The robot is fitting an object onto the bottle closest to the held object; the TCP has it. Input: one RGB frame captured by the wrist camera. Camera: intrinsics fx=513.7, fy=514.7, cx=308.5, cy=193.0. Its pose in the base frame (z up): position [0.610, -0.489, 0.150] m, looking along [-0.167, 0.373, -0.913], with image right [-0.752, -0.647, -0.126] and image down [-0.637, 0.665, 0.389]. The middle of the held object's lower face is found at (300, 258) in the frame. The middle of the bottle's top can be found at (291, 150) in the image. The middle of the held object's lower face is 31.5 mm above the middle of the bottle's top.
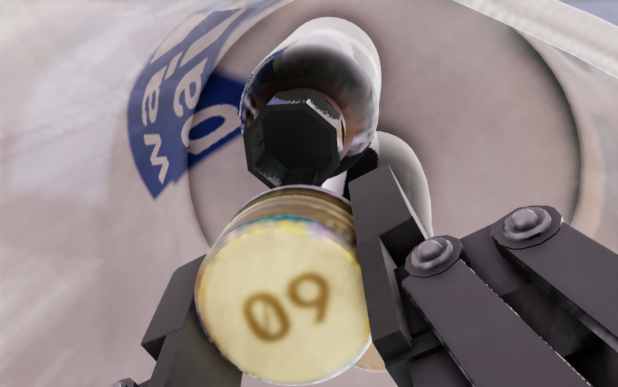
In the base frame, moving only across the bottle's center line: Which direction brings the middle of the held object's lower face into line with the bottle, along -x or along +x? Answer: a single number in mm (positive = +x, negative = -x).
11.0
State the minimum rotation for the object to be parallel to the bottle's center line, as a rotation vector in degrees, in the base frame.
[-6, -3, 0]
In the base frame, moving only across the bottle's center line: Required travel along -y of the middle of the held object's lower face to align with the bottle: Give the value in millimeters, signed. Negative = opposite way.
2.8
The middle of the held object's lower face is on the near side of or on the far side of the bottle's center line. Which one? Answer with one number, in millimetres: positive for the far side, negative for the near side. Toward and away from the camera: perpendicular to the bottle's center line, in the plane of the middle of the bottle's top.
6.5
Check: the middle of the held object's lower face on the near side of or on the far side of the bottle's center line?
Far side
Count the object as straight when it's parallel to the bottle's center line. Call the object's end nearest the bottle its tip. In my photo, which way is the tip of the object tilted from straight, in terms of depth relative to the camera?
Away from the camera
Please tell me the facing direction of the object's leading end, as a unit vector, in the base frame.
[-0.05, 0.11, -0.99]
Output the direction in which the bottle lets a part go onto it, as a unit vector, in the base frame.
[0.00, 0.00, -1.00]
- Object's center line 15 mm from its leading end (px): (289, 299)
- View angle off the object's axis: 25°
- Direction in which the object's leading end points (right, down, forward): [0.09, -0.28, 0.95]
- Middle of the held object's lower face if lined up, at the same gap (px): (261, 208)
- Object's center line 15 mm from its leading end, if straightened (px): (285, 309)
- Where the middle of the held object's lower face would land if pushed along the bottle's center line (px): (319, 189)
